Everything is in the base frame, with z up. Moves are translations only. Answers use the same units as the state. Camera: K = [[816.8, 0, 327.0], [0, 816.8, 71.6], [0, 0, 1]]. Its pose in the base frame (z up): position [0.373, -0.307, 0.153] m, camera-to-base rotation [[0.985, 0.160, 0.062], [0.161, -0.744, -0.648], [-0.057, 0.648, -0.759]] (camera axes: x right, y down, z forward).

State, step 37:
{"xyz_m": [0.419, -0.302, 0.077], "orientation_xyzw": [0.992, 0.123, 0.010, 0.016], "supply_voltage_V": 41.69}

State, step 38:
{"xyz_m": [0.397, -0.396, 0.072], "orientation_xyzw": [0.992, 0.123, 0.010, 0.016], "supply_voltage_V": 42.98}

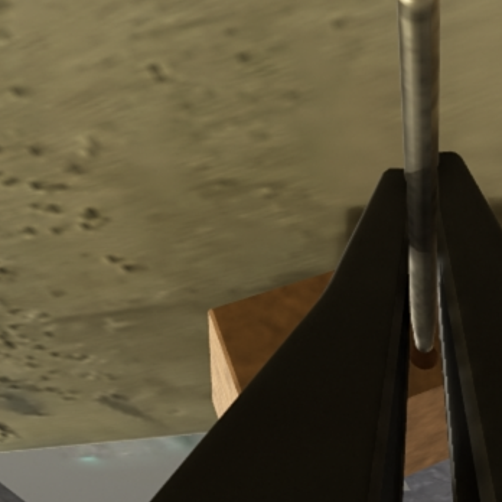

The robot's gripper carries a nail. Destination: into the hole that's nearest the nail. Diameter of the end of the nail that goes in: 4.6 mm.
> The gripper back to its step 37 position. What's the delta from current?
[0.022, 0.094, 0.005]

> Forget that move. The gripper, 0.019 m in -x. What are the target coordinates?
[0.378, -0.396, 0.072]

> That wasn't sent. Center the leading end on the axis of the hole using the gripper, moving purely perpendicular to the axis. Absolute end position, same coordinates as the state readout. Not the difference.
[0.397, -0.396, 0.072]

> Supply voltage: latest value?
42.98 V
